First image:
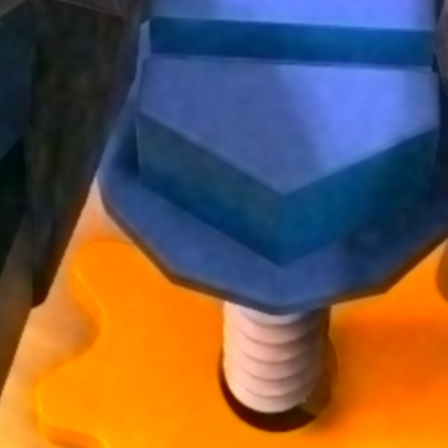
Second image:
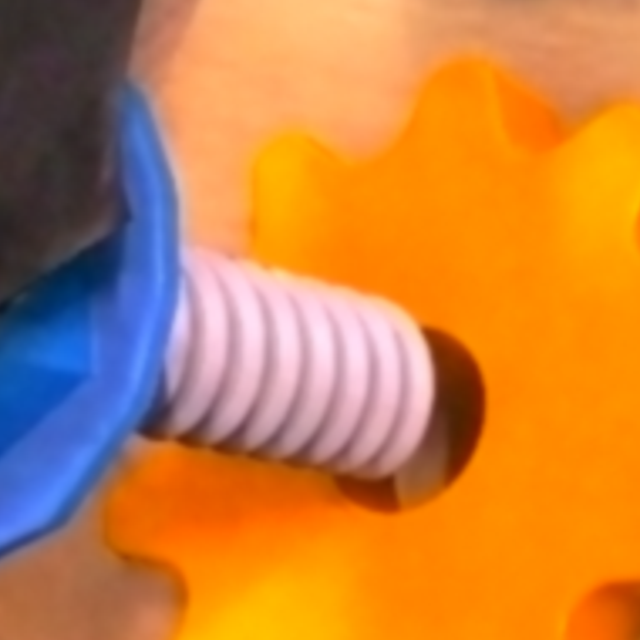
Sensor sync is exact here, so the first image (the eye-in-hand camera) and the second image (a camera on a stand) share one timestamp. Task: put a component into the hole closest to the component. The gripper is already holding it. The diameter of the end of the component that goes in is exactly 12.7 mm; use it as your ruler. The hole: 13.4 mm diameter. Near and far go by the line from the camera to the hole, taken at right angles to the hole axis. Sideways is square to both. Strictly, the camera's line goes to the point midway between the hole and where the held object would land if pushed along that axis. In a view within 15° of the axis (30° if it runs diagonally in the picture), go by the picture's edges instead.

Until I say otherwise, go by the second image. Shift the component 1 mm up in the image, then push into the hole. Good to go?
Not yet. That move goes the wrong way. Tilt the component's back end 7 degrees up in the image and 6 degrees away from the camera, pivoting on its leading end. Shift the component 1 mm down in the image. Then slide it straight in.
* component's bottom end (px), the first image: [275, 361]
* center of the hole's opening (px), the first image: [278, 367]
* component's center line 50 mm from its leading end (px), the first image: [290, 104]
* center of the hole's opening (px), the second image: [402, 420]
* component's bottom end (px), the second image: [379, 400]
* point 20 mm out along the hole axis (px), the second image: [232, 337]
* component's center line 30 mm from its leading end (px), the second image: [118, 339]
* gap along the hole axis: 4 mm
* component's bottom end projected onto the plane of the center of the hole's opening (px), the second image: [408, 414]
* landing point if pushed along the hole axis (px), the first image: [273, 370]
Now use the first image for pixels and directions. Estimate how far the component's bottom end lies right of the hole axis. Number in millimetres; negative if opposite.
0
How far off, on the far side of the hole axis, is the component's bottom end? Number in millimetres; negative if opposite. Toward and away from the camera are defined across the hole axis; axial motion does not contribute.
0
